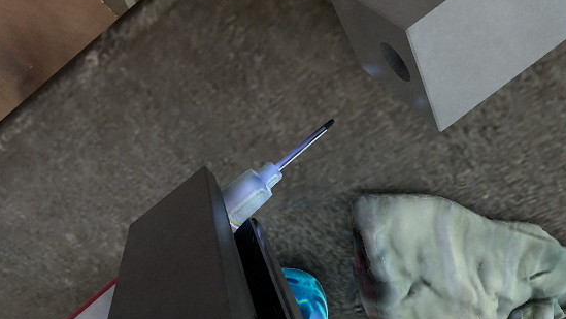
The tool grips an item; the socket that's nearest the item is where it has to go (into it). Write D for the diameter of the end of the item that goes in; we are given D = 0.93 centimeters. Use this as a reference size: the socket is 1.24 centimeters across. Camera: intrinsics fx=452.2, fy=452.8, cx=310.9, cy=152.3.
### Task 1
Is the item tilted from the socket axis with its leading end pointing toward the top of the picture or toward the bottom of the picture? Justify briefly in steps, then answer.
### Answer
Leading end at (334, 119)
50 mm back along its center line: (180, 250)
If it were straight, that would be at (174, 237)
The difference has a component of 13.7 px toward the bottom of the picture
At about 4.03 px/mm, that's 13.7 / 4.03 = 3.4 mm
Its back end leans asin(3.4 / 50) = 4° that way, so its leading end points toward the top of the picture
Answer: up
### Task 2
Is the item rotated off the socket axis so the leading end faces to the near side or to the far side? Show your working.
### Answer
If it were straight, the item would be seen about 84° from end-on
It's seen about 80° from end-on
Its back end leans 84 - 80 = 4° to the near side, so its leading end points to the far side
Answer: far side
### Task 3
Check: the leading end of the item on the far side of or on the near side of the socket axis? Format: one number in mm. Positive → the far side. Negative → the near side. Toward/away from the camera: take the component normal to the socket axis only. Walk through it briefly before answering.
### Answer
Leading end at (334, 119), socket at (395, 62)
Gap along the axis ≈ 21.9 mm
Pushed straight in, it lands at (402, 69)
Its miss has a component of 2.4 px to the near side
Scale that way ≈ 1.15 px/mm
Offset = 2.4 / 1.15 = 2.1 mm
Answer: -2.1
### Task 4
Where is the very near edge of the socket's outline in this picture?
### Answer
(400, 57)
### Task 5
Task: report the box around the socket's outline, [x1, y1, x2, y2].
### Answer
[380, 42, 410, 81]
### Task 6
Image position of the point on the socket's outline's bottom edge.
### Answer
(409, 81)
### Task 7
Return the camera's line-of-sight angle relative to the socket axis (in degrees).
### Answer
73°
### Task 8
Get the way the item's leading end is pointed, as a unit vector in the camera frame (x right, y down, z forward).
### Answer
[0.76, -0.65, 0.09]
